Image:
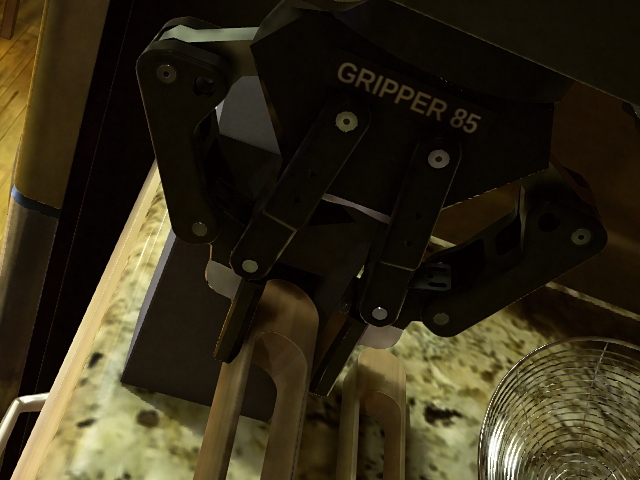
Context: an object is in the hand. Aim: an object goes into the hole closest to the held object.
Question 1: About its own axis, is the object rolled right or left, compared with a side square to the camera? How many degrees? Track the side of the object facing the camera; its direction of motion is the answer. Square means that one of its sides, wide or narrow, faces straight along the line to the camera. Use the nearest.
Right, 25 degrees
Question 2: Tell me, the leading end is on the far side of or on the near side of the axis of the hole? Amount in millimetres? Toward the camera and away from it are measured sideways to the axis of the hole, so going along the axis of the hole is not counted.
Far side, 2 mm
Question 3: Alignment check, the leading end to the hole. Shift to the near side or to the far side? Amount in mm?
Near side, 2 mm
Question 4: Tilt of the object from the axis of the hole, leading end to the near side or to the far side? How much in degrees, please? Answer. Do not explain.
Far side, 2 degrees
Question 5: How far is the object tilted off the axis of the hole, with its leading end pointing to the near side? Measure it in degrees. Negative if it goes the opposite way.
-2
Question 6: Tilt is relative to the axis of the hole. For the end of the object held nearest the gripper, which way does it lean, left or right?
left
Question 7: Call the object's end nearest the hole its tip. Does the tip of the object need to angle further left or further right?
Further left
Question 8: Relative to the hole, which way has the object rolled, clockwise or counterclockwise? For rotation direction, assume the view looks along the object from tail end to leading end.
Clockwise
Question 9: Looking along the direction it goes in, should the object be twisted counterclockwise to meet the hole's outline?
Yes.
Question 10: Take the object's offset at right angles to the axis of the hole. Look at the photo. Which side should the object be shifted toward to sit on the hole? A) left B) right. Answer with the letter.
B
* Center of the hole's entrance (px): (289, 287)
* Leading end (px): (281, 298)
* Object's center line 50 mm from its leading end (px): (259, 404)
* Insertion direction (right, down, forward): [0.03, -0.65, 0.76]
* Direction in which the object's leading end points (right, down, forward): [0.10, -0.62, 0.78]
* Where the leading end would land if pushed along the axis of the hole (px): (281, 289)
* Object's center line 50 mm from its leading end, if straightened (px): (270, 408)
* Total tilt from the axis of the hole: 4 degrees
